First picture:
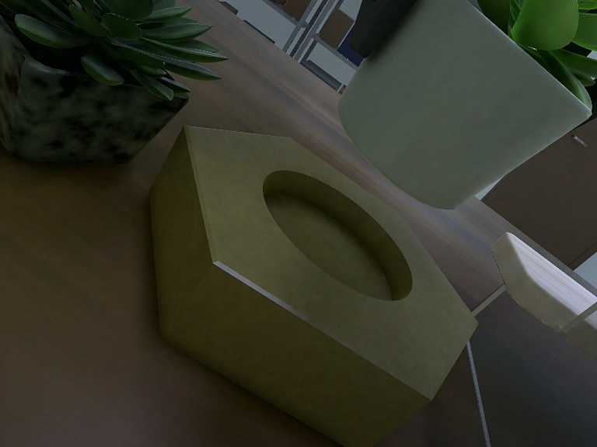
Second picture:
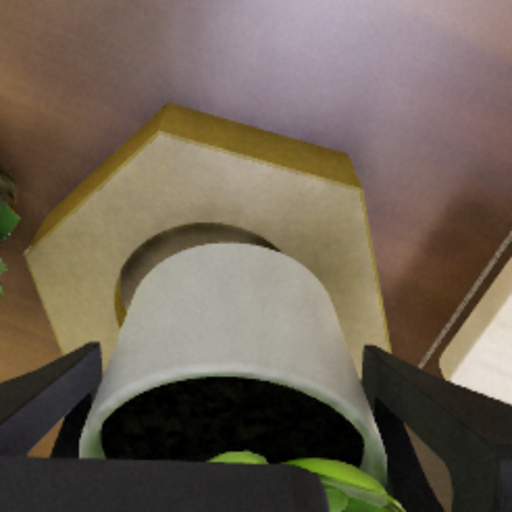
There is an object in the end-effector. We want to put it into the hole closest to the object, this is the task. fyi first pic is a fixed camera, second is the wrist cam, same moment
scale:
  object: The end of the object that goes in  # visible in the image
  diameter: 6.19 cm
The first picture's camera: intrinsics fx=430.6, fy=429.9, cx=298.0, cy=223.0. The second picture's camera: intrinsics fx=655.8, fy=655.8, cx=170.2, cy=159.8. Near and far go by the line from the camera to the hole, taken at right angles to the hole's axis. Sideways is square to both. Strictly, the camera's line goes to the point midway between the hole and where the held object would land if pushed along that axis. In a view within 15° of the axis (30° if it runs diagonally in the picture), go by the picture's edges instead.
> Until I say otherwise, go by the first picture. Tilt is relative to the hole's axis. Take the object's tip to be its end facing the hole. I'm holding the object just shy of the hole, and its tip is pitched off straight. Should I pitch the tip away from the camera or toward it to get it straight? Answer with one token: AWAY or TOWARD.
TOWARD

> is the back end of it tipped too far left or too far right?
right

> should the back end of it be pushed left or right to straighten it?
left

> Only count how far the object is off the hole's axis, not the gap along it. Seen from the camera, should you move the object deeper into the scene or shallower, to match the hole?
Shallower

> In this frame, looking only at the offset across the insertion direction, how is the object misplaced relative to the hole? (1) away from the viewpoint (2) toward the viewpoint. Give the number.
1
